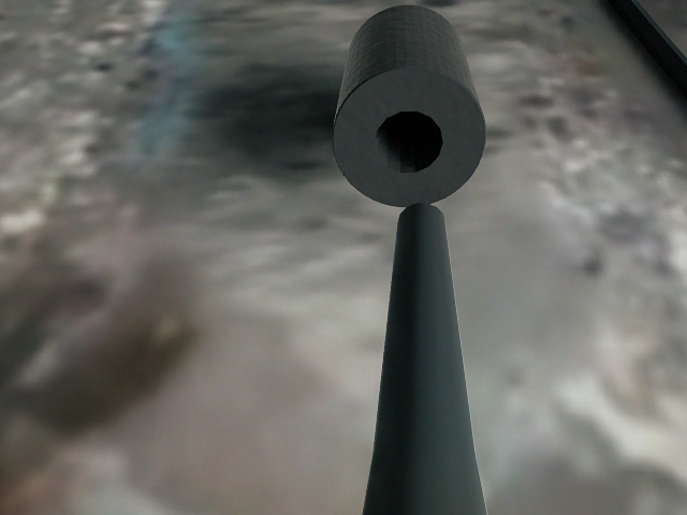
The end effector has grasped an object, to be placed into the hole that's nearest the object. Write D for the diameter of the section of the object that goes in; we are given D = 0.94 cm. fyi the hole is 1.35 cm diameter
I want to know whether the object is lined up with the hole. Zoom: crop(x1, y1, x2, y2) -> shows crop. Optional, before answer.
crop(200, 40, 570, 410)
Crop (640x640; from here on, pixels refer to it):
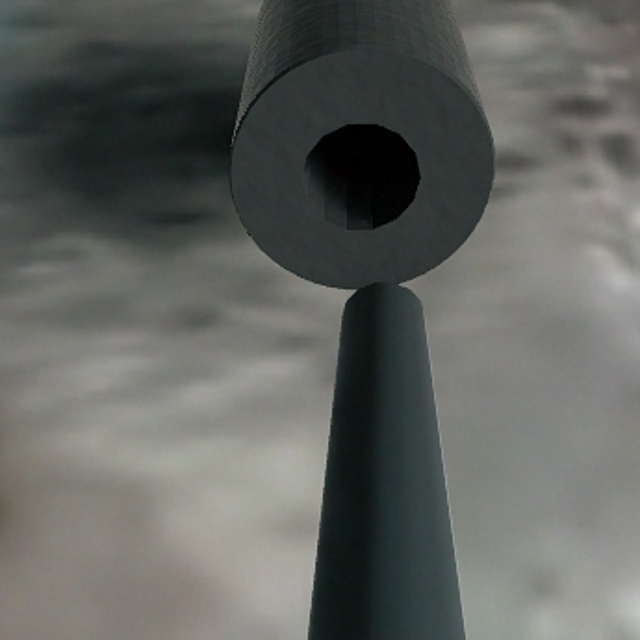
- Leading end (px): (383, 315)
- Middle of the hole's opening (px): (360, 178)
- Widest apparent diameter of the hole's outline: 118 px
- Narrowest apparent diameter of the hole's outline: 106 px
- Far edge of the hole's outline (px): (363, 230)
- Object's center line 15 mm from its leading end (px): (384, 425)
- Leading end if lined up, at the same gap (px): (366, 312)
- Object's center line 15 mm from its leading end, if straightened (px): (390, 416)
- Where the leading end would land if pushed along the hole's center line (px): (374, 181)

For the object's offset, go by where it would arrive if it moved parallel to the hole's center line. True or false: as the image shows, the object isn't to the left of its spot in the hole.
True

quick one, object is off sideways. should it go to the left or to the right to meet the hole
to the left

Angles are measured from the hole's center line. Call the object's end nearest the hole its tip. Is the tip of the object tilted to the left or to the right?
The tip is tilted to the right.

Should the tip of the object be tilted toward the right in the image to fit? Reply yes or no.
no

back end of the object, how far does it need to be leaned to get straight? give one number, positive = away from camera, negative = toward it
-4°
